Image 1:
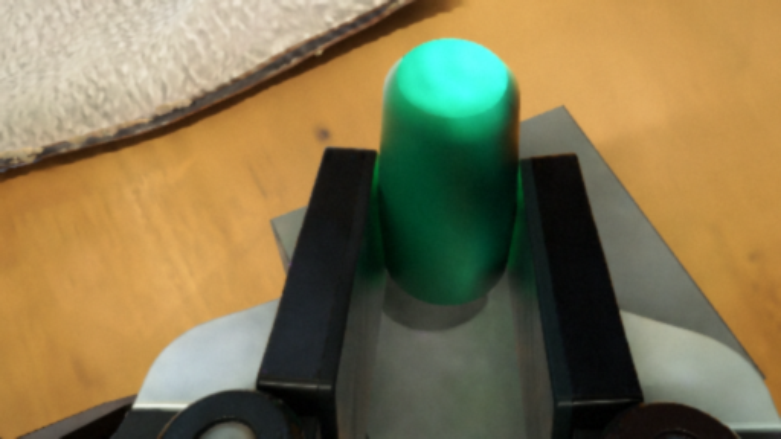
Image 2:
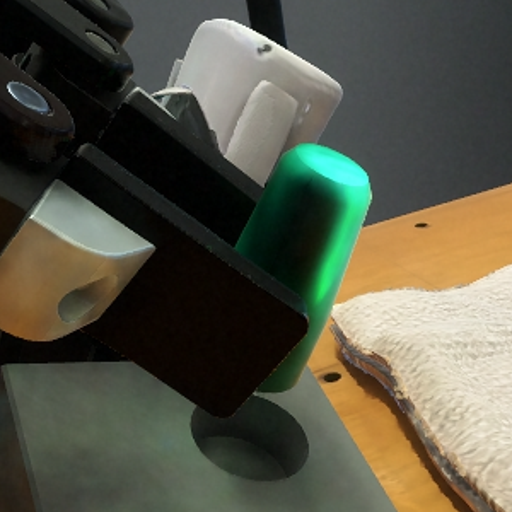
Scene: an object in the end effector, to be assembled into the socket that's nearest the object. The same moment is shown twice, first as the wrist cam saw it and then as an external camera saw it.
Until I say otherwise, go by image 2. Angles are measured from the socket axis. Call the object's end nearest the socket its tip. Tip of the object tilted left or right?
Left

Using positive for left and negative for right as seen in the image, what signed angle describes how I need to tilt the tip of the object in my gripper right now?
-4°

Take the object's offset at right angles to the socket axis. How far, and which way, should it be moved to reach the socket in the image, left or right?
4.7 mm right

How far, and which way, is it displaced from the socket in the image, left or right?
4.7 mm left

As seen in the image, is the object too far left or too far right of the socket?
Too far left

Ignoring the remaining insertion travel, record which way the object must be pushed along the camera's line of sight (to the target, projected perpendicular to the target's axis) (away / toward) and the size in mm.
Away, 1.7 mm

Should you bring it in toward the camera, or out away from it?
Out away from it

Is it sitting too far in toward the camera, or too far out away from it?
Too far in toward the camera
